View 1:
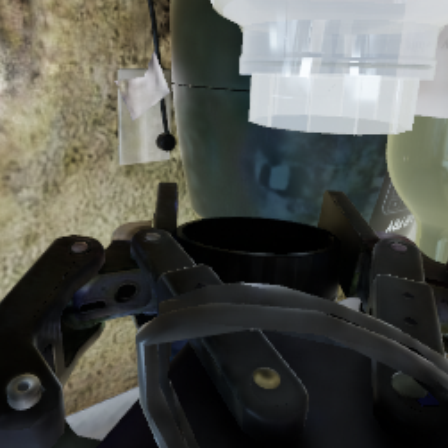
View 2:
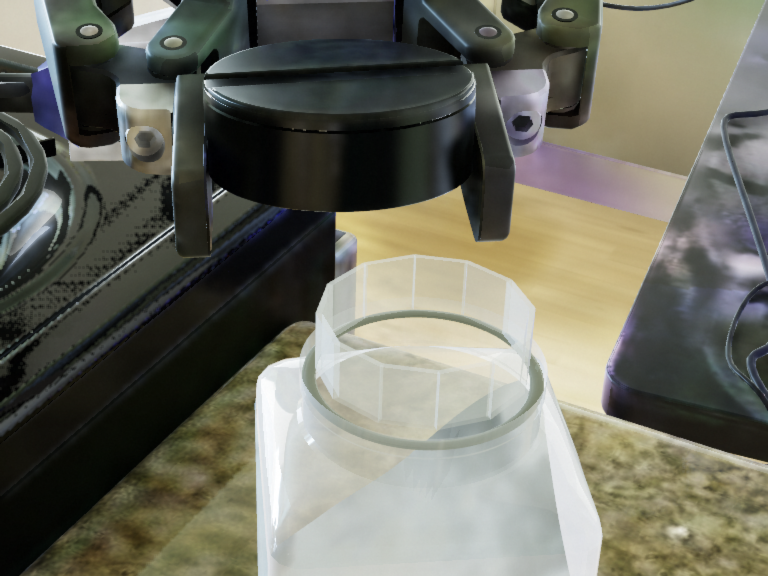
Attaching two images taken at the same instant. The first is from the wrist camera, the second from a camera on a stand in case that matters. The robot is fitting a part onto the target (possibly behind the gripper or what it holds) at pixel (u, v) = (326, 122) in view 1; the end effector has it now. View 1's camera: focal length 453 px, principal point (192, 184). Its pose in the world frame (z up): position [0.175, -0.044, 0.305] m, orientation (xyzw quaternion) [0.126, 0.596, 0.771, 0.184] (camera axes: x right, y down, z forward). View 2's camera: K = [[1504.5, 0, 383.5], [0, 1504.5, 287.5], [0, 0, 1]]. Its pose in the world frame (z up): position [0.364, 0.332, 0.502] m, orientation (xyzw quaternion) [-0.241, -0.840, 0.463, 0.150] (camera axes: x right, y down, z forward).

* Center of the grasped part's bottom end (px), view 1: (256, 232)
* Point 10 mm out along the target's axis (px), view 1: (323, 154)
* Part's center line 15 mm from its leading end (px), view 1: (254, 275)
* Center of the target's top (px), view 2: (426, 310)
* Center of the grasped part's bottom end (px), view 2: (340, 164)
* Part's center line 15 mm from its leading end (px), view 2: (339, 94)
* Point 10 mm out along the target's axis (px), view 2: (428, 272)
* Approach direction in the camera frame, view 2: [-0.03, 0.85, 0.53]
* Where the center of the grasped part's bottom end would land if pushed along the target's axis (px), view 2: (337, 316)
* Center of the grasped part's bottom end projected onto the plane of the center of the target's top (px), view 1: (263, 121)
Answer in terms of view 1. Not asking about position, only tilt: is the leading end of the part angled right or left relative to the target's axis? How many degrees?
Left, 1.1°
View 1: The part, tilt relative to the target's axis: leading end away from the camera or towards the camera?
Away
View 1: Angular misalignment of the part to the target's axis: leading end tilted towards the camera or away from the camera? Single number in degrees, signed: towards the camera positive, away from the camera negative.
-7.4
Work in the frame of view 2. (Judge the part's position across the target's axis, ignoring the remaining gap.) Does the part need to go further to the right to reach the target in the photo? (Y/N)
Y
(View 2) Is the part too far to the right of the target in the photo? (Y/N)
N
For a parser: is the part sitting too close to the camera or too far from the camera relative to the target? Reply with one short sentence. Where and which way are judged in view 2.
It is too close to the camera.
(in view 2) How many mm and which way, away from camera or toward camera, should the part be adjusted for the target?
3.6 mm away from the camera.
